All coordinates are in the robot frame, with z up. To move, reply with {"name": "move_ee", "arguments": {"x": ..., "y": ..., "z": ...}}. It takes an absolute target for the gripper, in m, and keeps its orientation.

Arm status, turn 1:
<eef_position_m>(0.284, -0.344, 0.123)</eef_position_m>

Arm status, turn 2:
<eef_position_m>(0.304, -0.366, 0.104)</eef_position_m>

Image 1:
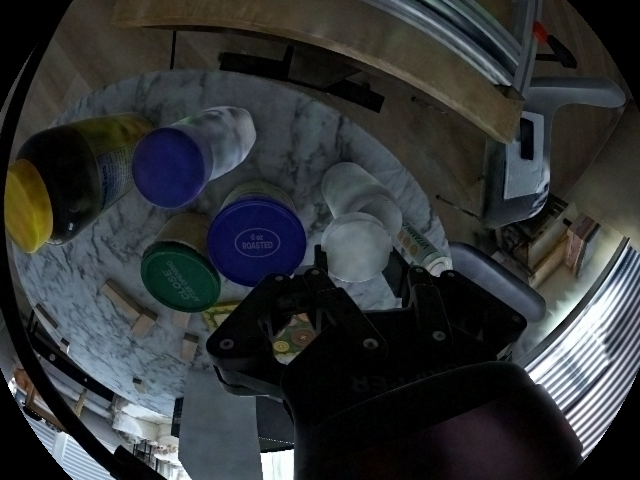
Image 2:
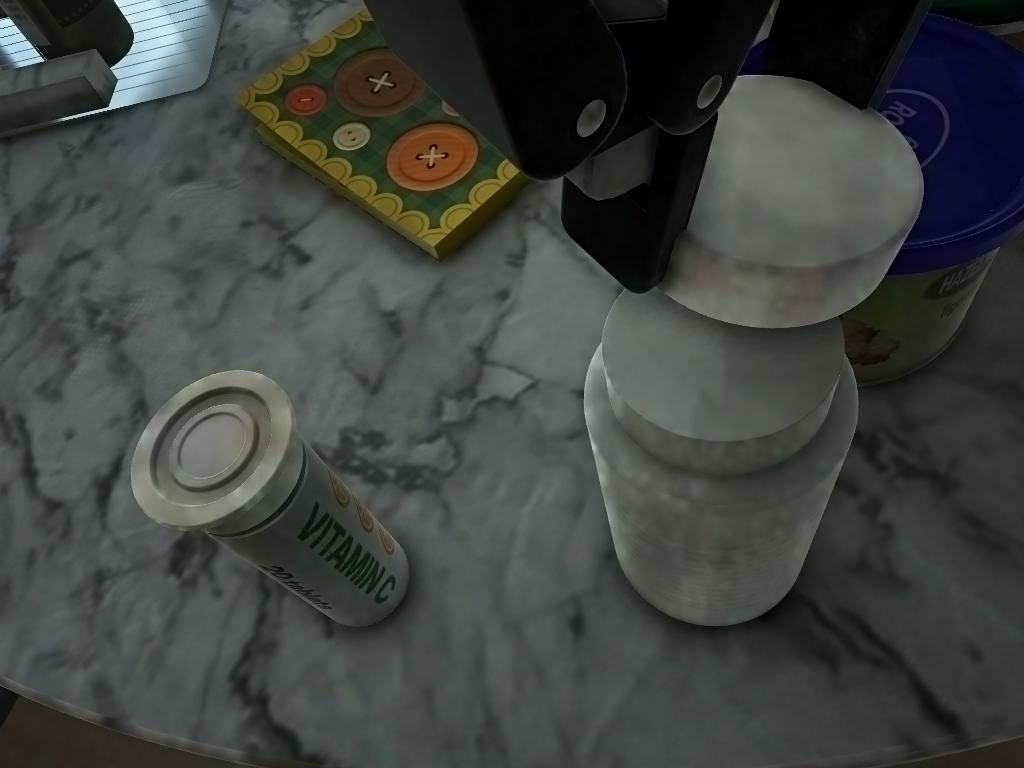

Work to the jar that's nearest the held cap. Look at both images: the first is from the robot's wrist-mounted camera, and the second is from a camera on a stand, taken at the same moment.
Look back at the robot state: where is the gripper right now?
(0.304, -0.366, 0.104)
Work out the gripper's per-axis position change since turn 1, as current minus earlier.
(0.020, -0.022, -0.019)
